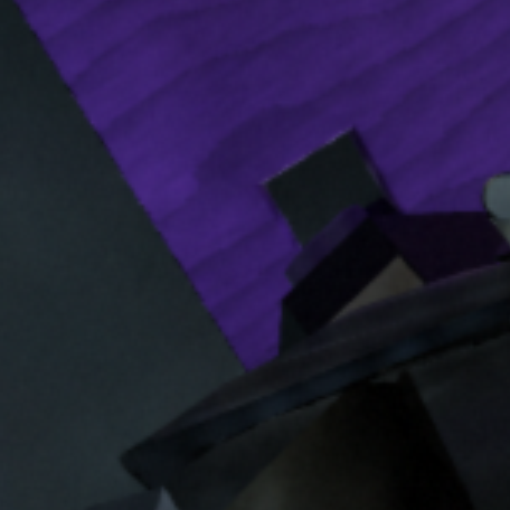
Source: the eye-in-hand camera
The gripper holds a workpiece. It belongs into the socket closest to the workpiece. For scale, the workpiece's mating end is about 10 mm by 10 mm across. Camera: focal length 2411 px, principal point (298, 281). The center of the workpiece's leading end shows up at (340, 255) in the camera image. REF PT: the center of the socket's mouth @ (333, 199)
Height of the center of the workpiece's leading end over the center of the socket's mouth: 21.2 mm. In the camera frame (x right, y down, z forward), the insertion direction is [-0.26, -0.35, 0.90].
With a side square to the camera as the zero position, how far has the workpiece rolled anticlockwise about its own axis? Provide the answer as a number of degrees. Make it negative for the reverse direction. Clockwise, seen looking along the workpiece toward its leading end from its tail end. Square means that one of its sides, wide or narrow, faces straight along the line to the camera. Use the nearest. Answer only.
5
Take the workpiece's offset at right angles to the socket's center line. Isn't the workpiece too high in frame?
Yes
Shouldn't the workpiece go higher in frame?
No
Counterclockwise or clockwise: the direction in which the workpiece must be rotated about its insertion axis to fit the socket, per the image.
clockwise
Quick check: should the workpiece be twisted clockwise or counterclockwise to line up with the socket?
clockwise
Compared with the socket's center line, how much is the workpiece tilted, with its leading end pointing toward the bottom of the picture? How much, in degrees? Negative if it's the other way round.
0
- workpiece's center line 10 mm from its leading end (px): (369, 291)
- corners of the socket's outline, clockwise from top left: (262, 185), (354, 128), (402, 213), (312, 269)
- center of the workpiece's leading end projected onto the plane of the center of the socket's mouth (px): (286, 188)
